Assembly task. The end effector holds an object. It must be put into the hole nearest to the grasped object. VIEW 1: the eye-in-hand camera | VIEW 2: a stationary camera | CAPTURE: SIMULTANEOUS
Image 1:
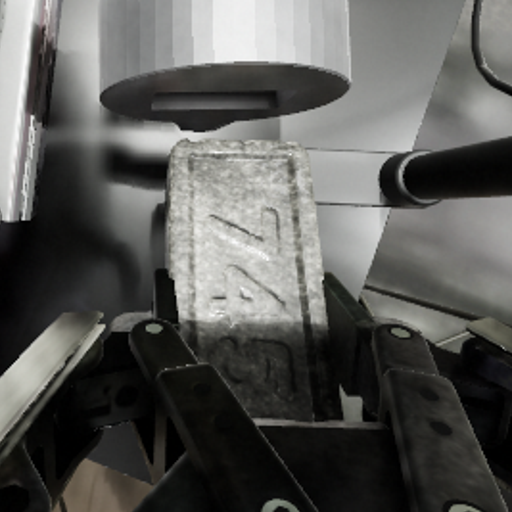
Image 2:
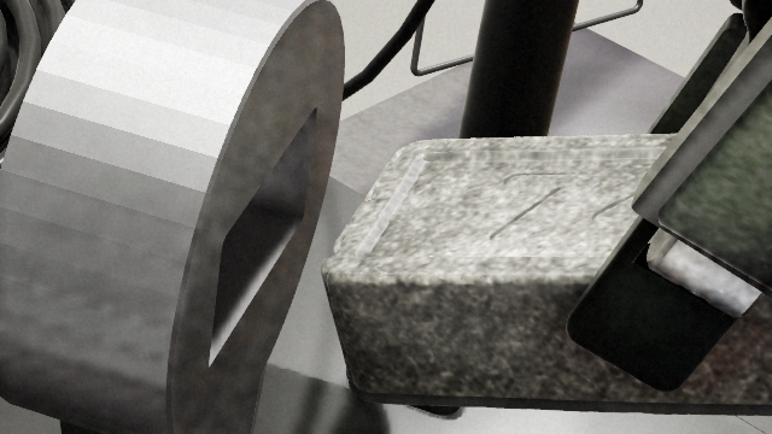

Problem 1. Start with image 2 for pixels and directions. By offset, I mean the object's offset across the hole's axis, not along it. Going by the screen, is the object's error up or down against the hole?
The error is down on the screen.

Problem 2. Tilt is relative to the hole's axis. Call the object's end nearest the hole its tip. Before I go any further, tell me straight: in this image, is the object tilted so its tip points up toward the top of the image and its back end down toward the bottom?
No

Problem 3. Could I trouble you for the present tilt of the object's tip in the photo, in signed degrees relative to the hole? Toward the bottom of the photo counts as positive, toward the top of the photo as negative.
+15.5°

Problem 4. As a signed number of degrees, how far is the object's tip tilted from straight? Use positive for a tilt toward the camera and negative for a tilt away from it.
-15.1°

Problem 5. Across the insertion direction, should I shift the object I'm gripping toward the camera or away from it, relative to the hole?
I should shift it toward the camera.

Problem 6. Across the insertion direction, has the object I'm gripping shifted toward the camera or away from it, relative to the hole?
It has shifted away from the camera.

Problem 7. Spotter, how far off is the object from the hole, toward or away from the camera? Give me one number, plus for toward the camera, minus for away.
-7.0 mm
